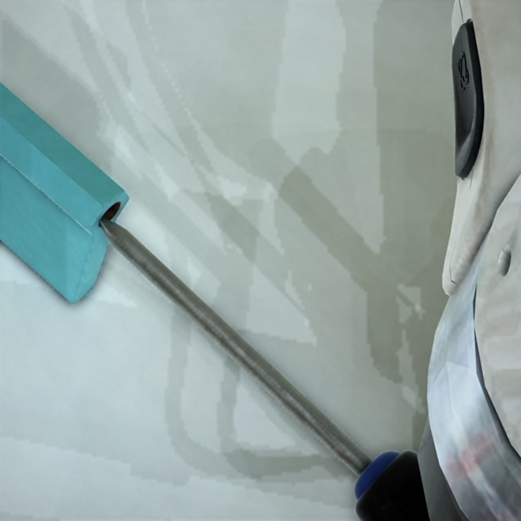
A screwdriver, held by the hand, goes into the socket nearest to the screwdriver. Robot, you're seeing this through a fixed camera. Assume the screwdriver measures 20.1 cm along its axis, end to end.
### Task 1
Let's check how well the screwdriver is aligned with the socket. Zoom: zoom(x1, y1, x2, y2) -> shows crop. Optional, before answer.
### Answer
zoom(50, 170, 160, 280)
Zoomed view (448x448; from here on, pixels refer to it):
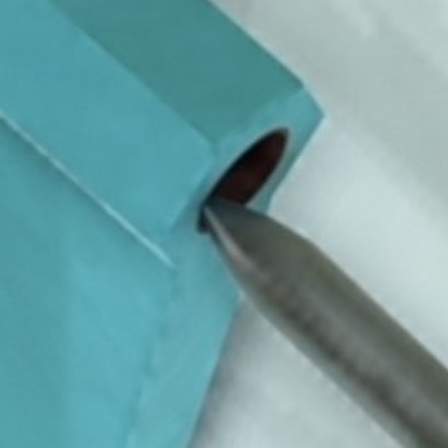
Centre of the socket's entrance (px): x=242, y=180
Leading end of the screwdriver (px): x=206, y=203
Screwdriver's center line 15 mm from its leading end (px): x=363, y=347
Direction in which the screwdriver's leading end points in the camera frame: [-0.73, -0.66, 0.15]
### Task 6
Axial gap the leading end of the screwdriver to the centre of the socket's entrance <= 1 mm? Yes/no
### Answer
Yes
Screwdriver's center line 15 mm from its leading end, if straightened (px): x=364, y=341
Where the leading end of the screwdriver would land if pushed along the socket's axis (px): x=203, y=200
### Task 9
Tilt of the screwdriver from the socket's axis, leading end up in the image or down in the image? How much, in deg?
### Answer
Up, 1°
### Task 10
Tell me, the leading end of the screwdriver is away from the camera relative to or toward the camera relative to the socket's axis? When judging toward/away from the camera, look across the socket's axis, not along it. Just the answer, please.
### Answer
Toward
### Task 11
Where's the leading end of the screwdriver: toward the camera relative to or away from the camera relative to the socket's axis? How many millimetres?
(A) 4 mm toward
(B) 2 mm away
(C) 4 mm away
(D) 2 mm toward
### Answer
A
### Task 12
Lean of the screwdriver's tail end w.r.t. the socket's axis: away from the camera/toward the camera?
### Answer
Away
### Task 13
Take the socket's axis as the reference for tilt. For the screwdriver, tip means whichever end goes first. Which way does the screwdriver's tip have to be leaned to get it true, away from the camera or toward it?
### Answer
Away
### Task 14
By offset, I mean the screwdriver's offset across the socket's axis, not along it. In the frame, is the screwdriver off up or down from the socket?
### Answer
down
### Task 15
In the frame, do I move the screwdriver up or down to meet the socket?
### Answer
up
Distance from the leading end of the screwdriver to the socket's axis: 5 mm
